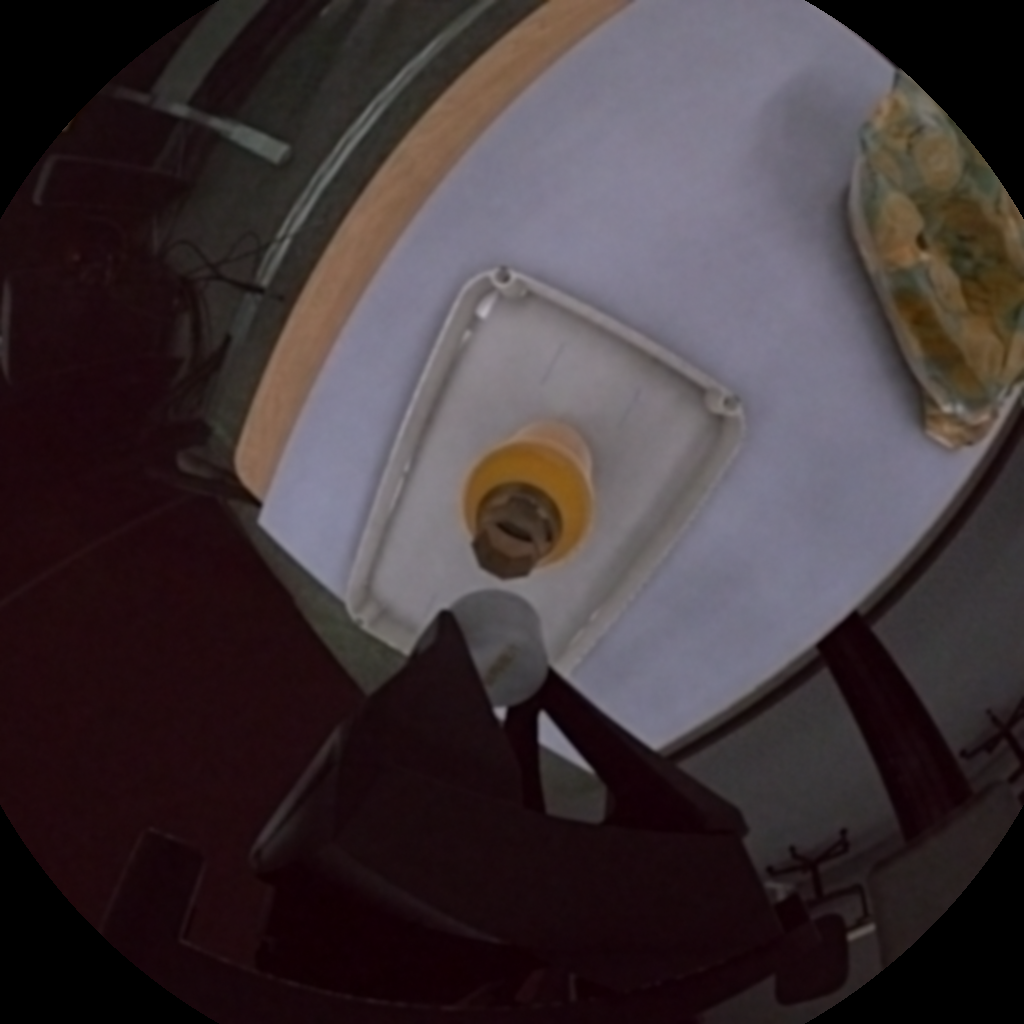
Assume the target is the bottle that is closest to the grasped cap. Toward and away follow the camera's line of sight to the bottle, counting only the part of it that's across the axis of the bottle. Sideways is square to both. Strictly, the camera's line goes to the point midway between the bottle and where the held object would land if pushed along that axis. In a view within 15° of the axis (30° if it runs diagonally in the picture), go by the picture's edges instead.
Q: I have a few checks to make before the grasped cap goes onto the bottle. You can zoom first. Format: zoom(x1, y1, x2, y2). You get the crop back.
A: zoom(370, 470, 630, 730)
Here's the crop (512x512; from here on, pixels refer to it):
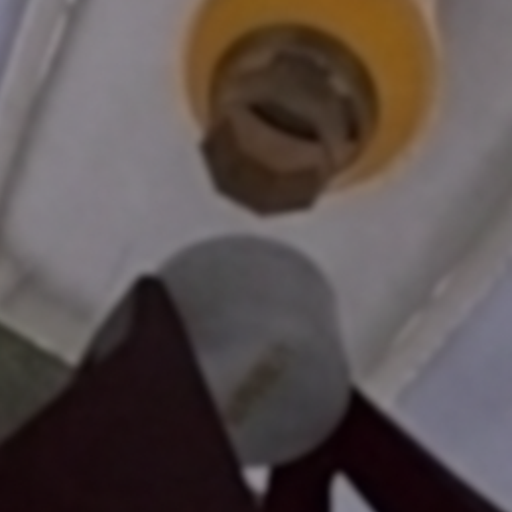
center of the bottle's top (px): (266, 157)
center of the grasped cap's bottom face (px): (238, 318)
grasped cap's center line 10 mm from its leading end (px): (240, 359)
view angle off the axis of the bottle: 30°
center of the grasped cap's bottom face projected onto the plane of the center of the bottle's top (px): (278, 219)
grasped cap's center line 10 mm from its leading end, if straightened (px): (221, 359)
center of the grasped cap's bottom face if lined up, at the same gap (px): (220, 249)
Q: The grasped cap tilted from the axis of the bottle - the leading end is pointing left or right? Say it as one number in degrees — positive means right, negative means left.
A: -15
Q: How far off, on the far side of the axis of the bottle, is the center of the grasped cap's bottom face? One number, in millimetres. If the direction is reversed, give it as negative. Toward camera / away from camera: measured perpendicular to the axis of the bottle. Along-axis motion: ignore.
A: 11
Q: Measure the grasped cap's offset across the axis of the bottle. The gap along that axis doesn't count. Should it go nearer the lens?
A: Yes
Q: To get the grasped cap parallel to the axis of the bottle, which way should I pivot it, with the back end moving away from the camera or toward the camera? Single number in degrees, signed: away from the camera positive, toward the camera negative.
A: 8
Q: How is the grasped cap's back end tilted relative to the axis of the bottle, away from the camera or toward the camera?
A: toward
